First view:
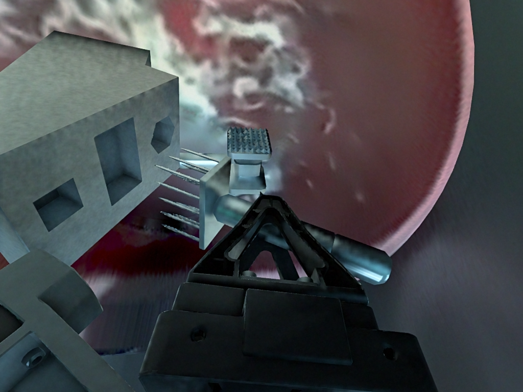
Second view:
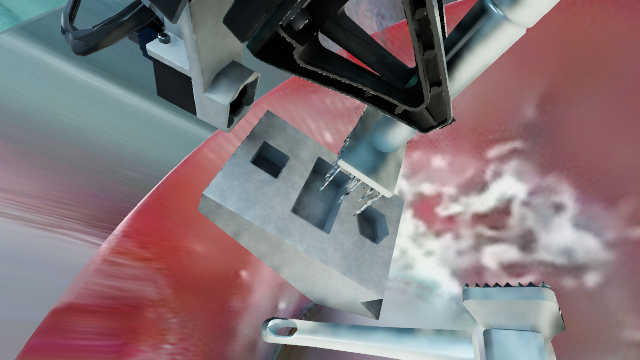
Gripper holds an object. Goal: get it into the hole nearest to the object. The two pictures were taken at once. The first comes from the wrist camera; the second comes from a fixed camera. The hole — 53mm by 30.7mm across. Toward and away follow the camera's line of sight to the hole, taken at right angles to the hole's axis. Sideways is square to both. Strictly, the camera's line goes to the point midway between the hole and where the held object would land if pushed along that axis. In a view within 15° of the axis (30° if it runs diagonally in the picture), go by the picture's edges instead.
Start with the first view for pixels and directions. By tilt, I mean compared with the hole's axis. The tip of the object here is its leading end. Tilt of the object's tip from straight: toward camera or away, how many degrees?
Away, 5.0°
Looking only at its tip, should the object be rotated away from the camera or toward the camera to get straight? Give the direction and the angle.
Toward the camera, 5.0°
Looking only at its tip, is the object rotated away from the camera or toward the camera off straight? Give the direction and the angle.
Away from the camera, 5.0°
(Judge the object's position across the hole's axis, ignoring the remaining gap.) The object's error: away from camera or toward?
Away from the camera.
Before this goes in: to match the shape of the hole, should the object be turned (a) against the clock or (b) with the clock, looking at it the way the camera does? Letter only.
a
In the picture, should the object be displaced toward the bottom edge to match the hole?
No
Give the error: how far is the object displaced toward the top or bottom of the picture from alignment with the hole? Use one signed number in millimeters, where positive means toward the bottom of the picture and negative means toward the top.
+2.6 mm
